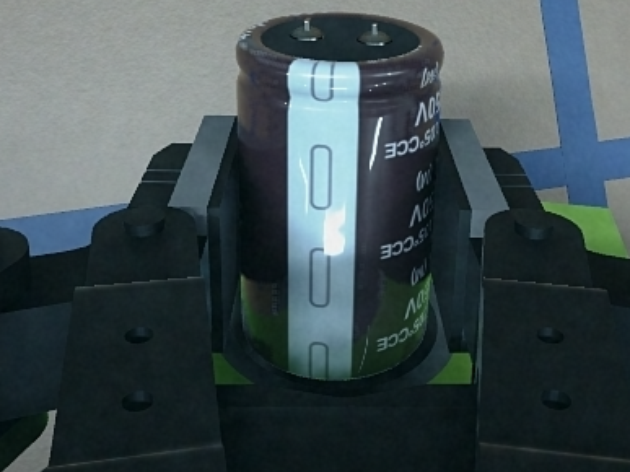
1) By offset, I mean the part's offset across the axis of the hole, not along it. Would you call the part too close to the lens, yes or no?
Yes

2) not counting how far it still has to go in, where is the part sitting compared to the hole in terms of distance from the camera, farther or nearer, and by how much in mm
nearer, 5 mm

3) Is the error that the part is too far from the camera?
No

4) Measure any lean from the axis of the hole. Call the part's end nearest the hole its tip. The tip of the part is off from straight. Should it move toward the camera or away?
away

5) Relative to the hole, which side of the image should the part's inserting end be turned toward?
Left
